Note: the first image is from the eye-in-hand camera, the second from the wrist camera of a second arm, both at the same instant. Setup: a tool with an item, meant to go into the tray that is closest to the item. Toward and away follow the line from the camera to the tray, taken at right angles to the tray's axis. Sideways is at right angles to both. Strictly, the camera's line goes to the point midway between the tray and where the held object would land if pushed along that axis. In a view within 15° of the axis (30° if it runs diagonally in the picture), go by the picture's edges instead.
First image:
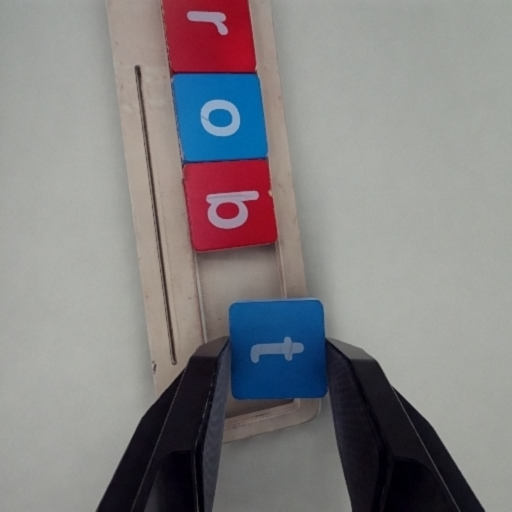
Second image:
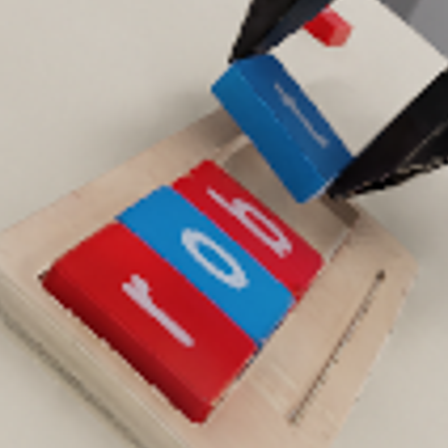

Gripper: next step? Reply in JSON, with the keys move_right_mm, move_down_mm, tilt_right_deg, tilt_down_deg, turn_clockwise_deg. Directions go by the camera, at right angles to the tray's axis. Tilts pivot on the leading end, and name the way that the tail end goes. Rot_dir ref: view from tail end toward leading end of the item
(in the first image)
{"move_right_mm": -9.3, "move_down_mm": -2.7, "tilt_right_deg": 14, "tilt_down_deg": 2, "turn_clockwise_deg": -5}
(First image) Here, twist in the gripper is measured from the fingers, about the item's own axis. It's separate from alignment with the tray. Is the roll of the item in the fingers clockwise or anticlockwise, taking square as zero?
anticlockwise
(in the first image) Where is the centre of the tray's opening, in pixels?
[247, 331]
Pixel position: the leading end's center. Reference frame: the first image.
[276, 343]
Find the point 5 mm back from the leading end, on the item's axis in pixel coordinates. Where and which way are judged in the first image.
[277, 346]
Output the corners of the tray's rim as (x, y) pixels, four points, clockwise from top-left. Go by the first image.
[192, 249], [278, 239], [300, 408], [215, 429]
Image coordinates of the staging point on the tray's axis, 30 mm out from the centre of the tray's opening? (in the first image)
[266, 356]
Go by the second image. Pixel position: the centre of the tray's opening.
[285, 192]
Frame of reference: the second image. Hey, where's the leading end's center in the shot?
[274, 138]
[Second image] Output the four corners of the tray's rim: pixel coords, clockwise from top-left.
[193, 169], [258, 124], [362, 214], [316, 277]
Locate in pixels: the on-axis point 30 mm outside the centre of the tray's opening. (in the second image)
[346, 88]
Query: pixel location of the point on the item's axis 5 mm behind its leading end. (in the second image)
[287, 125]
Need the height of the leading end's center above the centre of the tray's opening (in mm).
7.8 mm
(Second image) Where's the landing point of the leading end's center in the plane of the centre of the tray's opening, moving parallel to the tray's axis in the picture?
[259, 164]
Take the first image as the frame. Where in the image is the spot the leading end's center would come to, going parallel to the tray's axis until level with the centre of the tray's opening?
[271, 337]
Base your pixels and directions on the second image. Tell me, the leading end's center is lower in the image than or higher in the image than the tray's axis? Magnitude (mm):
higher, 8.5 mm
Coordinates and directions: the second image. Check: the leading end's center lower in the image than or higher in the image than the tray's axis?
higher
